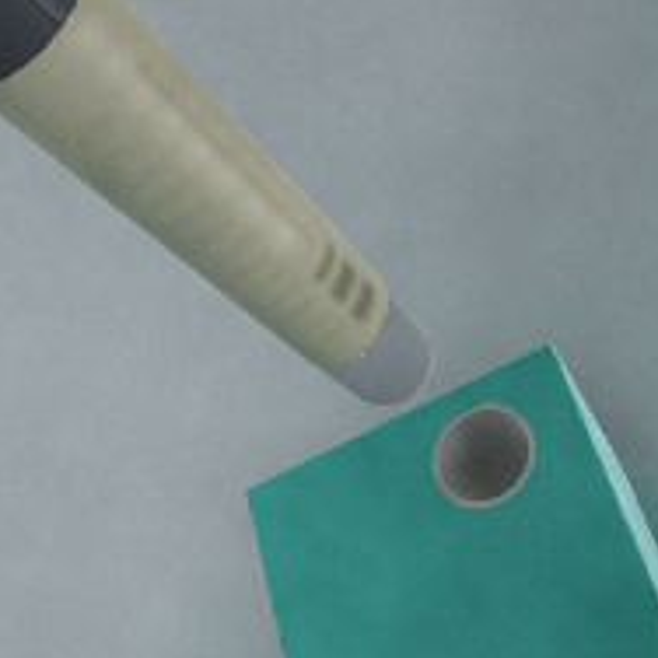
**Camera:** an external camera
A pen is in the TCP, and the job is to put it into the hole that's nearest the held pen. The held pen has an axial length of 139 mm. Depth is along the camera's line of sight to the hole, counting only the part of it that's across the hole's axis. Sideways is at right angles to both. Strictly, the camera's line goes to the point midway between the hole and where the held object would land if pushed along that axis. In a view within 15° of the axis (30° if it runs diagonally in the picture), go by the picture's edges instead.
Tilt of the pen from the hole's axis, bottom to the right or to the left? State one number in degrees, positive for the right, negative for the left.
2
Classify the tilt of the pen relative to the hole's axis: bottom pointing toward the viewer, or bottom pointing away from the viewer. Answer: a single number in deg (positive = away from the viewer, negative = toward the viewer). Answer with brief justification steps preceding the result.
If it were straight, the pen would be seen about 37° from end-on
It's seen about 41° from end-on
Its top leans 41 - 37 = 4° away from the viewer, so its bottom points toward the viewer
=> -4
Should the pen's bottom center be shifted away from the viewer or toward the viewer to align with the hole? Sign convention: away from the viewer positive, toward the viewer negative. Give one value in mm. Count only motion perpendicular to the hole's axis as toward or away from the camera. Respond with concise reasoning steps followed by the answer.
Bottom at (399, 372), hole at (482, 454)
Gap along the axis ≈ 11.9 mm
Pushed straight in, it lands at (444, 418)
Its miss has a component of 52.3 px away from the viewer
Scale that way ≈ 7.73 px/mm
Offset = 52.3 / 7.73 = 6.8 mm
=> -6.8
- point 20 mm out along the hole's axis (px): (405, 376)
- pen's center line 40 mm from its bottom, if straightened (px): (105, 70)
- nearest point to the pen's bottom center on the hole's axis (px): (440, 412)
